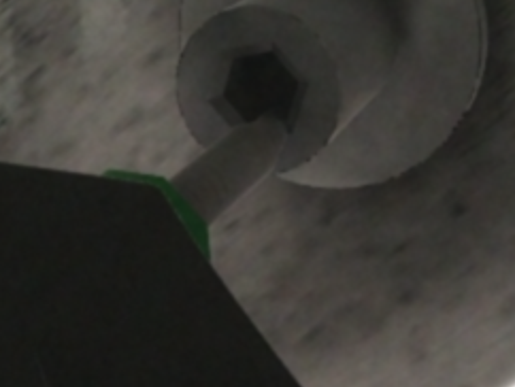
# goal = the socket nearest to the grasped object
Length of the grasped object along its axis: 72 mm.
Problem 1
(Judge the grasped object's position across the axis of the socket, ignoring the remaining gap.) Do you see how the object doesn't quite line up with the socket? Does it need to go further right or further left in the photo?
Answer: It needs to go further left.
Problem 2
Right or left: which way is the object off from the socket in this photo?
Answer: It's off to the right.
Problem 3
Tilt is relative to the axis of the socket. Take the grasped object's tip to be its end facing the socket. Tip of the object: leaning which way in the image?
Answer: Right
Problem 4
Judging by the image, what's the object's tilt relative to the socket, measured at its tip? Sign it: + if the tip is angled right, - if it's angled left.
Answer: 9.5°
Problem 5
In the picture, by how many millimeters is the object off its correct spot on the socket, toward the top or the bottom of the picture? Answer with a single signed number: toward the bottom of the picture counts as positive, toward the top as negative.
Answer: +3.5 mm
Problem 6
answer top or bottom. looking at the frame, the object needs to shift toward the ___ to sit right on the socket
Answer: top
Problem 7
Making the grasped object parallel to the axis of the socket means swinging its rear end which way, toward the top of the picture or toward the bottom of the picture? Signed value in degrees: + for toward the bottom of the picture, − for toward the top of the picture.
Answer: -8.6
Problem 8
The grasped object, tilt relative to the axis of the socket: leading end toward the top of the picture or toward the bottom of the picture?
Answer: Up
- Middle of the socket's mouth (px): [257, 91]
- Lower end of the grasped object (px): [276, 129]
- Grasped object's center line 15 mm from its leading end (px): [219, 177]
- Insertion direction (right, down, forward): [0.33, -0.22, 0.92]
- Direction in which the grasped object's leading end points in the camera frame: [0.48, -0.35, 0.80]
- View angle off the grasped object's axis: 34.8 degrees
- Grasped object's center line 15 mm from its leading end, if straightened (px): [239, 161]
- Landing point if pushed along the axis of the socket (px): [285, 121]
